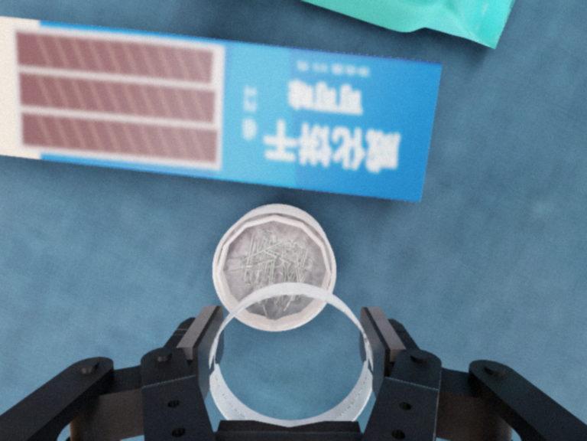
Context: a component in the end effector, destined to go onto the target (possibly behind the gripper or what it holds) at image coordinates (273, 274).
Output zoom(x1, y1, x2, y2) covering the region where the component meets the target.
zoom(140, 121, 460, 441)
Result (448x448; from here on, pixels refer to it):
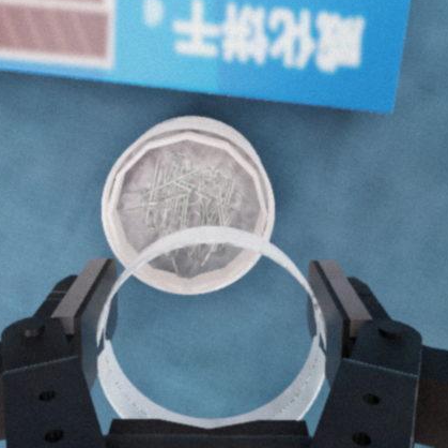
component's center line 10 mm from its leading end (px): x=211, y=345
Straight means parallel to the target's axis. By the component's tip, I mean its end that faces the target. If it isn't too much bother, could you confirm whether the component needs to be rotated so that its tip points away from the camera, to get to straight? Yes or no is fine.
Yes
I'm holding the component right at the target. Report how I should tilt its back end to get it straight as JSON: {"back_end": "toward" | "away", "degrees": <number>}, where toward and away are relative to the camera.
{"back_end": "toward", "degrees": 2}
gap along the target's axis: 0.024 m
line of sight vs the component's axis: 29 deg
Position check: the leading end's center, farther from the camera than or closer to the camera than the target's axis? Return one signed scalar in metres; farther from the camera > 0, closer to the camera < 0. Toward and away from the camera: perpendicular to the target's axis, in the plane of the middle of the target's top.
0.024
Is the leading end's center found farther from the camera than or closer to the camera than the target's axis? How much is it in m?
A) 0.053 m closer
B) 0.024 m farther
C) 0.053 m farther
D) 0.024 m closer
B
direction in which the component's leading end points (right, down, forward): [0.00, -0.16, 0.99]
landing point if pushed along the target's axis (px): x=212, y=289
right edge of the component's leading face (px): x=314, y=333
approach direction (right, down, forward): [0.00, -0.12, 0.99]
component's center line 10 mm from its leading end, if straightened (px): x=211, y=344
